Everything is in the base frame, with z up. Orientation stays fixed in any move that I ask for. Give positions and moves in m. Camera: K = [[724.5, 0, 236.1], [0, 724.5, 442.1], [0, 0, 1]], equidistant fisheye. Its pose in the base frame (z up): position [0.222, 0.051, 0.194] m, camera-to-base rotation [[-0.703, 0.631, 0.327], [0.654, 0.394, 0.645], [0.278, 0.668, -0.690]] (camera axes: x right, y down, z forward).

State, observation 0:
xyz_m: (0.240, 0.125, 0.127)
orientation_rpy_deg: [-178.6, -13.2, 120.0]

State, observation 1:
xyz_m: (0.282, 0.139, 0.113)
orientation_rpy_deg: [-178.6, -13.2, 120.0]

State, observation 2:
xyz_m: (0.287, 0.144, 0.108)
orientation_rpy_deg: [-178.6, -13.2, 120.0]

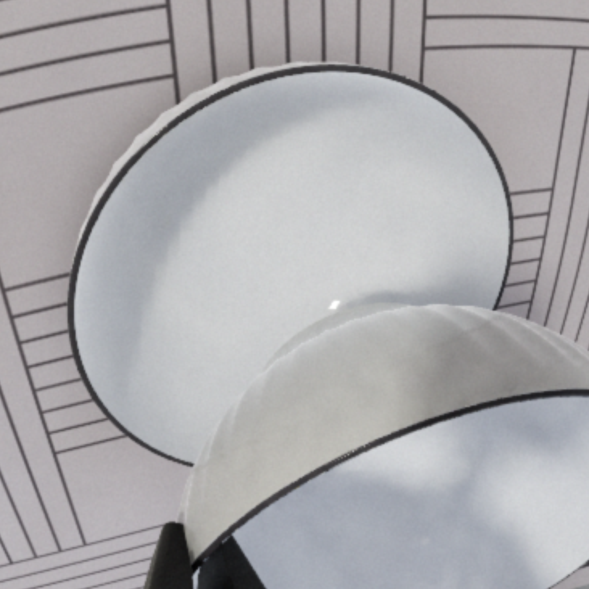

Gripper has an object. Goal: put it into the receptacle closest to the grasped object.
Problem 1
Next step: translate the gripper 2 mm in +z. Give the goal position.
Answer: (0.287, 0.144, 0.110)
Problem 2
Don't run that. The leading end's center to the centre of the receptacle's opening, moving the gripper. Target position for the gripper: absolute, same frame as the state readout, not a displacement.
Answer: (0.280, 0.121, 0.100)
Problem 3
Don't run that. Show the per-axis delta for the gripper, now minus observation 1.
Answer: (0.005, 0.005, -0.005)
